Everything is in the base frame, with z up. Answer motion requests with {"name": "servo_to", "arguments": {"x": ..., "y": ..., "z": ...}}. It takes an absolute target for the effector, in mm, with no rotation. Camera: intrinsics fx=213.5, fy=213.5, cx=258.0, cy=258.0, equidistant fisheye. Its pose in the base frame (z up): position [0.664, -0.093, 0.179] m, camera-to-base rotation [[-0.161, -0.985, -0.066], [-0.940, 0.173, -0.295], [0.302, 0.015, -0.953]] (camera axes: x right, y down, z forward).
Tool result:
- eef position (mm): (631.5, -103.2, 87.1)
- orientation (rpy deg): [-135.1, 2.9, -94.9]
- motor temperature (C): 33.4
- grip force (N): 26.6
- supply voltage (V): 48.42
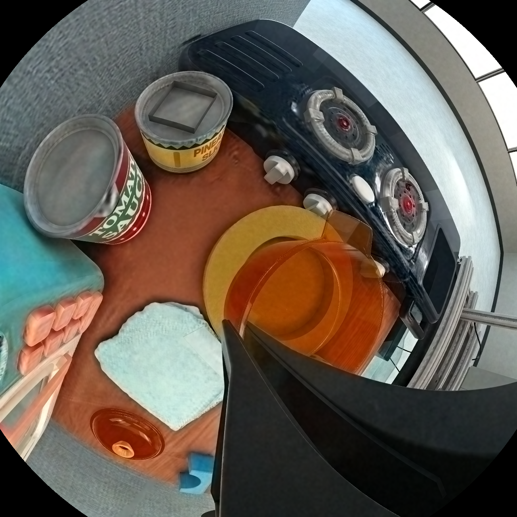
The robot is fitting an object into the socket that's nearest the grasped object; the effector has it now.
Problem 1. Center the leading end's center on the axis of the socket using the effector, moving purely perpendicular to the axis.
{"name": "servo_to", "arguments": {"x": 633.4, "y": -122.8, "z": 87.1}}
